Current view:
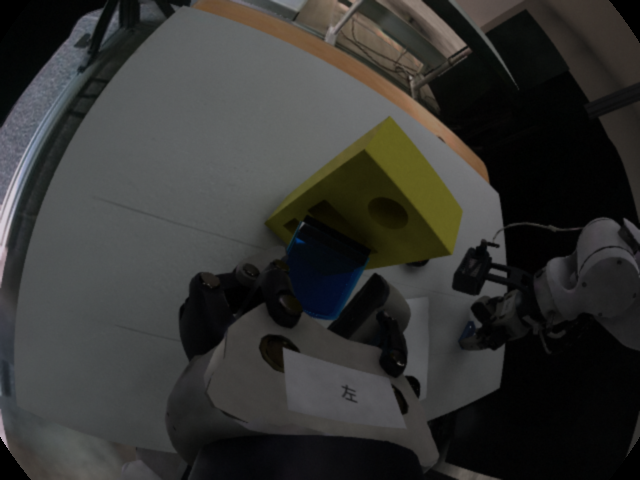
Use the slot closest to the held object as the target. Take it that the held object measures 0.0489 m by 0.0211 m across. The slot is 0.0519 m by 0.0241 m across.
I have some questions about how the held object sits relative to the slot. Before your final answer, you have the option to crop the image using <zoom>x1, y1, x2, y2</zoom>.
<zoom>240, 140, 430, 330</zoom>
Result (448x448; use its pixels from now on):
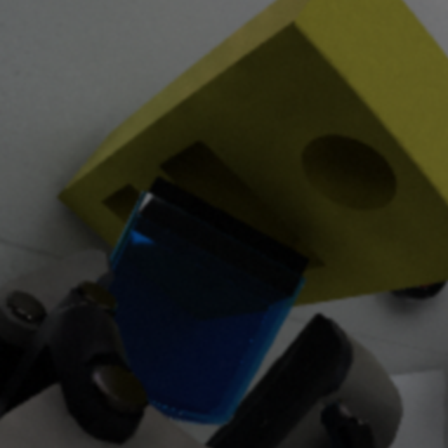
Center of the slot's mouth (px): [241, 215]
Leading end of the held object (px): [228, 223]
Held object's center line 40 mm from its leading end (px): [162, 352]
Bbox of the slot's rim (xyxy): [157, 139, 326, 277]
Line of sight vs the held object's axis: 71°
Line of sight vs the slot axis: 58°
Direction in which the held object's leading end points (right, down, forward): [0.45, -0.85, 0.28]
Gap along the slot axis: 6.7 mm
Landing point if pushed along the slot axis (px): [238, 206]

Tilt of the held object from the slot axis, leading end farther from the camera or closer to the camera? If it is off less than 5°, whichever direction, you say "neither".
Closer

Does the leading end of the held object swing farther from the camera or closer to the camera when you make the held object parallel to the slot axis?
Farther

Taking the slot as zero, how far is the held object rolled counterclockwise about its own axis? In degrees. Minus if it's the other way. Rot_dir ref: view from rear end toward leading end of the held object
+18

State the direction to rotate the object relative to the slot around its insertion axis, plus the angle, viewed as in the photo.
clockwise, 18°

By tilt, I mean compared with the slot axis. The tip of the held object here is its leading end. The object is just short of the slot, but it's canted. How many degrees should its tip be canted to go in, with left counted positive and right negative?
-5°

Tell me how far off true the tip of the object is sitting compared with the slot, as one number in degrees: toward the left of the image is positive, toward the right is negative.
5°

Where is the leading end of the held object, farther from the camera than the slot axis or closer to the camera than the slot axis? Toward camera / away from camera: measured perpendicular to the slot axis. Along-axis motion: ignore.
Closer

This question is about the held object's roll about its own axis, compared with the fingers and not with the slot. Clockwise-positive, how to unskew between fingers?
+8°

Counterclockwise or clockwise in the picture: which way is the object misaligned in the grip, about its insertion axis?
counterclockwise
